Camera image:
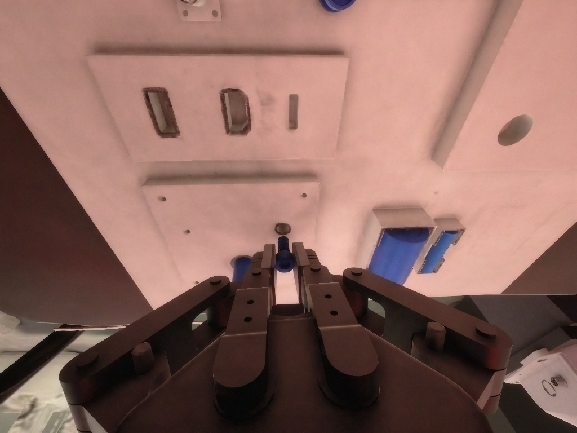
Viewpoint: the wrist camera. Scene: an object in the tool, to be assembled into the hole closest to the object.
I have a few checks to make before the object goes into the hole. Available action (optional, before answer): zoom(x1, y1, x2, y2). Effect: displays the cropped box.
zoom(230, 180, 330, 280)
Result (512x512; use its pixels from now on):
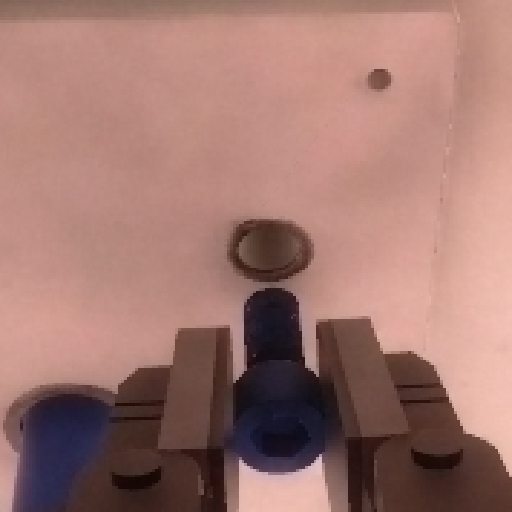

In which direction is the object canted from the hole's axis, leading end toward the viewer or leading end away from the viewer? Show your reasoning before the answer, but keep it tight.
If it were straight, the object would be seen about 45° from end-on
It's seen about 36° from end-on
Its back end leans 45 - 36 = 9° toward the viewer, so its leading end points away from the viewer
Answer: Away

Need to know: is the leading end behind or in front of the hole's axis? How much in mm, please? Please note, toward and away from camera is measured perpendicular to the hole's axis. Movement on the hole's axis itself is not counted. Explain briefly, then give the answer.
Leading end at x=271, y=308, hole at x=268, y=250
Gap along the axis ≈ 2.8 mm
Pushed straight in, it lands at x=270, y=294
Its miss has a component of 43.9 px away from the viewer
Scale that way ≈ 4.97 px/mm
Offset = 43.9 / 4.97 = 8.8 mm
Answer: 8.8 mm behind

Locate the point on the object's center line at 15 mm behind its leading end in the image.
x=275, y=372

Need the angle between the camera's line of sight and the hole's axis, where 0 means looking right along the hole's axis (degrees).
43

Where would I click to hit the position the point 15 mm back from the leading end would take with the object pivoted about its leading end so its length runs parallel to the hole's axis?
x=275, y=386
